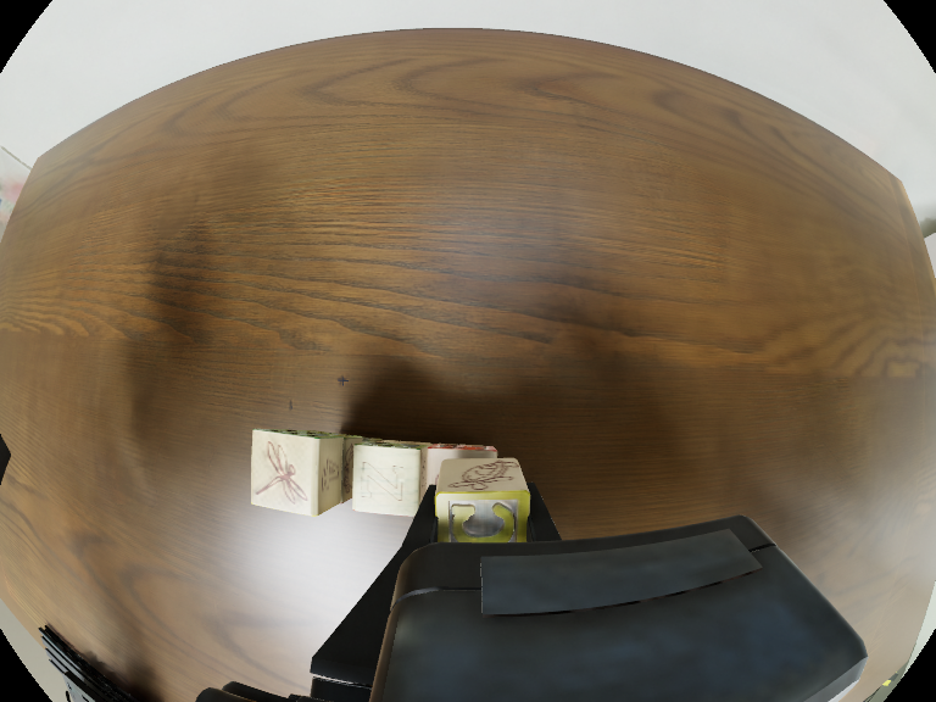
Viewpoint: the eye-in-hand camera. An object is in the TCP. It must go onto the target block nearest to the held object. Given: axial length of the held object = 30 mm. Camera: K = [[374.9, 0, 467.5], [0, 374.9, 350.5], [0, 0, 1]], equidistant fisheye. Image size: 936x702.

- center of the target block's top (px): (460, 484)
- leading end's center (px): (479, 492)
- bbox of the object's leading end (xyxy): [440, 457, 518, 524]
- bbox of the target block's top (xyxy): [425, 447, 496, 519]
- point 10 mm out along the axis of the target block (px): (460, 488)
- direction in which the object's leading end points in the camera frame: [0.00, -0.07, 1.00]
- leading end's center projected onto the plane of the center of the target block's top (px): (479, 488)
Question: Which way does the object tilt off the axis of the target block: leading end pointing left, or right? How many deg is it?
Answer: 0°
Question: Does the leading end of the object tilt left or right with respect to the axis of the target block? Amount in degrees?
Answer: 0°
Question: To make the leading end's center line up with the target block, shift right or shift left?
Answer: left
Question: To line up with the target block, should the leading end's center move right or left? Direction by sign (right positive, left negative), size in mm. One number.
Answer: -8
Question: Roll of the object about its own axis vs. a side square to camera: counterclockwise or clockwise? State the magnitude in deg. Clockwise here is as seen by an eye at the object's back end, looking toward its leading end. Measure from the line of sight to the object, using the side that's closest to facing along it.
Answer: clockwise, 4°
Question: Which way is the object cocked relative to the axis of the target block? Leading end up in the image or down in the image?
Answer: up
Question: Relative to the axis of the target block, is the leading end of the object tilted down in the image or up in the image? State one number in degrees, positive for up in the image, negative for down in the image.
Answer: +15
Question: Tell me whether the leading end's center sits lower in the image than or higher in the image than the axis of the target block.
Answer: lower
